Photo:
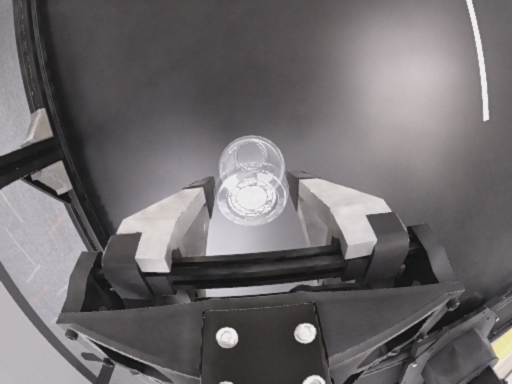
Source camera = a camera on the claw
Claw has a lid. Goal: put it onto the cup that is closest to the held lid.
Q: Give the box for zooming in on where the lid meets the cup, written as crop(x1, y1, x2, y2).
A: crop(190, 100, 340, 250)
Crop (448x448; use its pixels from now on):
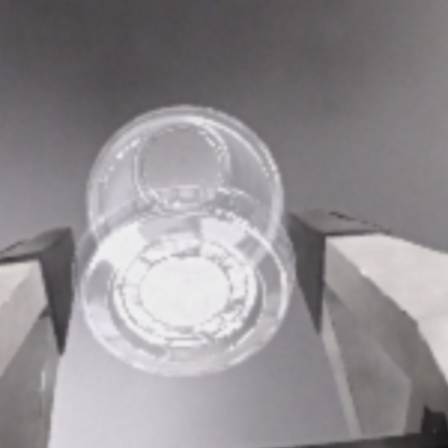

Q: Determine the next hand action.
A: Tilt the lid's tail end 13.7° towards the camera, pivoting on its leading end. Move the lid 1.1 mm right and 12.5 mm towards the camera. Then push it straight on.
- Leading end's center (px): [184, 278]
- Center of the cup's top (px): [184, 205]
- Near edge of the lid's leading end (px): [178, 179]
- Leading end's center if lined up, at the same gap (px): [185, 221]
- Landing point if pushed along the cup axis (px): [183, 259]
